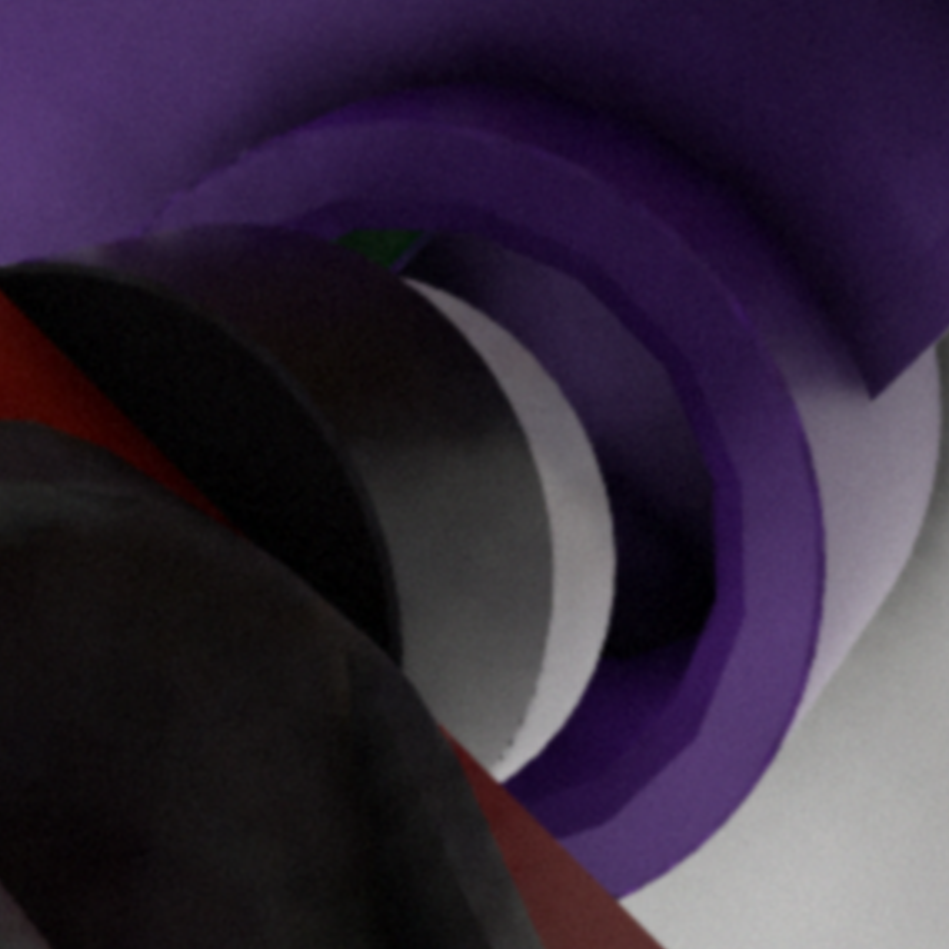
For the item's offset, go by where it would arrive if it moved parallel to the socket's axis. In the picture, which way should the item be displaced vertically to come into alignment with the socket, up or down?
Down
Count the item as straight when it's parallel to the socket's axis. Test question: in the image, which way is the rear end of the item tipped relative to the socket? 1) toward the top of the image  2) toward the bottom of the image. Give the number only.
1
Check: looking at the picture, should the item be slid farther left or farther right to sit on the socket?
Farther left
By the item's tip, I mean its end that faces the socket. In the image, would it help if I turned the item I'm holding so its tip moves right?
No
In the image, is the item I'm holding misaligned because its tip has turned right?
Yes
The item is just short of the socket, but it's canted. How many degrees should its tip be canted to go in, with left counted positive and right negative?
+3°
